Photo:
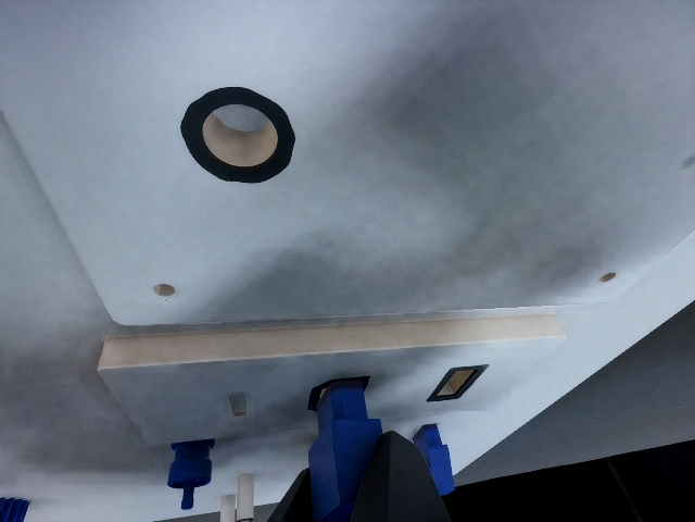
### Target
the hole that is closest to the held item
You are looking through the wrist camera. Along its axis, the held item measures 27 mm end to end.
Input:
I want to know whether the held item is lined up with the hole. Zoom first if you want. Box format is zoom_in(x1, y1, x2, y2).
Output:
zoom_in(140, 262, 400, 522)
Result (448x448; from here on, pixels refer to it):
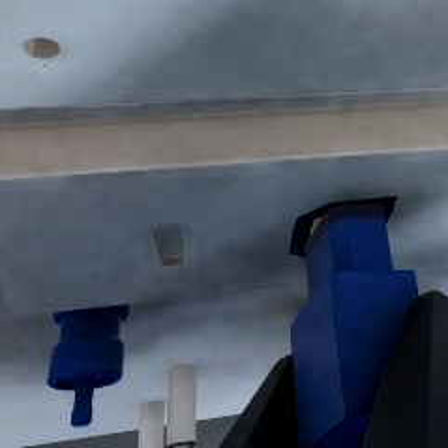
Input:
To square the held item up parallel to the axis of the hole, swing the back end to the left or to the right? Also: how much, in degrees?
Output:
right, 1°
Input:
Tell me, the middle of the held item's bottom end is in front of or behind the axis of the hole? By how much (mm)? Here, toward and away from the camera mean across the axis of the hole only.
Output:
in front, 8.8 mm
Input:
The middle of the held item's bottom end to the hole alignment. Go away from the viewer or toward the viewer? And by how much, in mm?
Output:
away, 8.8 mm
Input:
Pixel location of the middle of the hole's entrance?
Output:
(339, 232)
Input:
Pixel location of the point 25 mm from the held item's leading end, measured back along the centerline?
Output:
(363, 418)
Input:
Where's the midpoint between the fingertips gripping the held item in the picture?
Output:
(381, 329)
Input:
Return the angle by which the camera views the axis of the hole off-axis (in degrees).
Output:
68°
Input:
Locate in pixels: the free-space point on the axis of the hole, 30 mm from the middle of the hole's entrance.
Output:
(370, 446)
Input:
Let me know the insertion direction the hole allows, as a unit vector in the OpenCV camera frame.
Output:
[-0.16, -0.74, 0.65]
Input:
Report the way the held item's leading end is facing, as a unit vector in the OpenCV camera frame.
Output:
[-0.14, -0.73, 0.67]
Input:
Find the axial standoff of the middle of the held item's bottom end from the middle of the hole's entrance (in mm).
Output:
3.0 mm
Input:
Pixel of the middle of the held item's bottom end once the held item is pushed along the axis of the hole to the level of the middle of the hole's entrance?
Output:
(337, 210)
